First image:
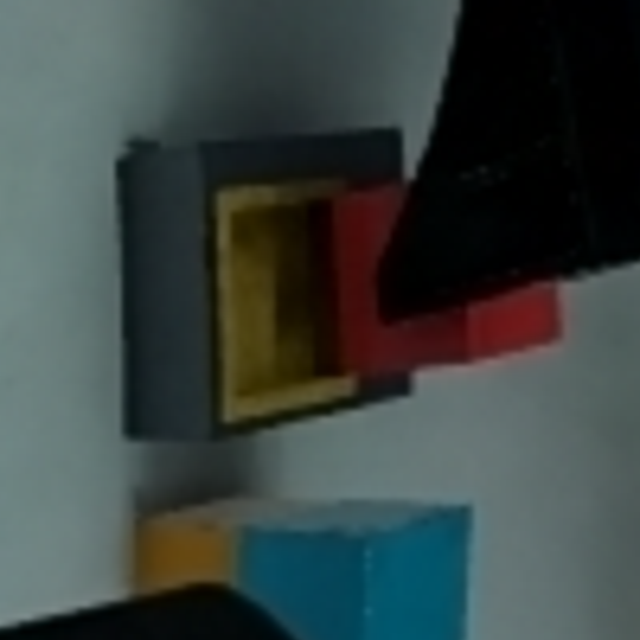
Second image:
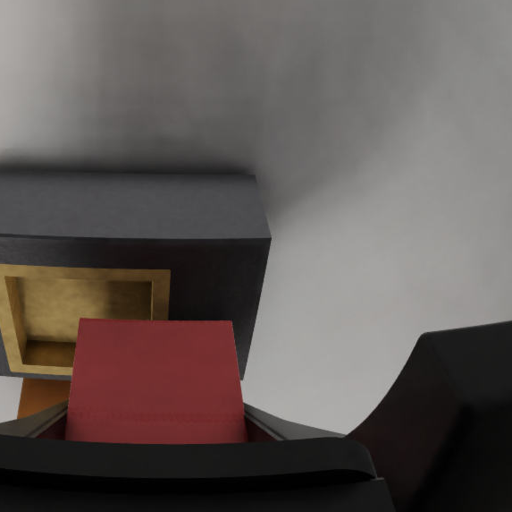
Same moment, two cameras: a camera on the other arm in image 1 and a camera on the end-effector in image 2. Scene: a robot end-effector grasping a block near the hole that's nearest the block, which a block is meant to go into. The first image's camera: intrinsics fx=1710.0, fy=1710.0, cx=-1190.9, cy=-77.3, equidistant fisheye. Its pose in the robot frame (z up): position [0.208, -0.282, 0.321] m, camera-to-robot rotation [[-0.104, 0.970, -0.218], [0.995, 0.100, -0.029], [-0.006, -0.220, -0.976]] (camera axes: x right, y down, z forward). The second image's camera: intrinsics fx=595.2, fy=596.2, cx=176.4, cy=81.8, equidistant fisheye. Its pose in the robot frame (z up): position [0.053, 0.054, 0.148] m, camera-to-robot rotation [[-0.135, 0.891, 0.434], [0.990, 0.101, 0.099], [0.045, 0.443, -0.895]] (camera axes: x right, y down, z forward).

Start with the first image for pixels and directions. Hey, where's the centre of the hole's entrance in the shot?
[289, 296]
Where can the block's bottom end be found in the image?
[387, 279]
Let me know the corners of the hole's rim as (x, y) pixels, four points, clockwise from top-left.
[229, 210], [337, 197], [343, 377], [235, 399]
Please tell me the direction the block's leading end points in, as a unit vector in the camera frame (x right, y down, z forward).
[0.02, 0.26, 0.96]
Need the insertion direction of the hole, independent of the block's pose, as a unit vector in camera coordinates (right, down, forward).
[0.01, 0.22, 0.98]
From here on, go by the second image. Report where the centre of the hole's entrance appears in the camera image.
[82, 327]
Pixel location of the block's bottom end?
[154, 366]
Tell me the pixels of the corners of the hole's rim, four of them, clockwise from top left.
[4, 275], [153, 281], [150, 369], [22, 364]
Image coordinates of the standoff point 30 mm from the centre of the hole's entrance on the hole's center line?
[74, 410]
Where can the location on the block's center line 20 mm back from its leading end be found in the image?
[154, 424]
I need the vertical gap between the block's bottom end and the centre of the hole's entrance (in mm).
15 mm
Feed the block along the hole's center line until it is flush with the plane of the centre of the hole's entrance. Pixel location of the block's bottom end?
[153, 327]
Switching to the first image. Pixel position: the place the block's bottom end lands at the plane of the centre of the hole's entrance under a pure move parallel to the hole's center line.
[342, 283]
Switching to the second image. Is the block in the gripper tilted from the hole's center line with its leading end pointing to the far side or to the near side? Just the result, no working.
Far side
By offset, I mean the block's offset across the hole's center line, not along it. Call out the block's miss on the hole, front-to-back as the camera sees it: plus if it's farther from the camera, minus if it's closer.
-2 mm
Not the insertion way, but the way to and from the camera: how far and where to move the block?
2 mm farther from the camera
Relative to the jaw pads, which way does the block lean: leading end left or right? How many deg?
0 deg
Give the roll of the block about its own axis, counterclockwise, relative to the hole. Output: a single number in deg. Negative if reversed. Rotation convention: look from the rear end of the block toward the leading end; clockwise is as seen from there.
0
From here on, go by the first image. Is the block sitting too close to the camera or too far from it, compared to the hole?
Too far
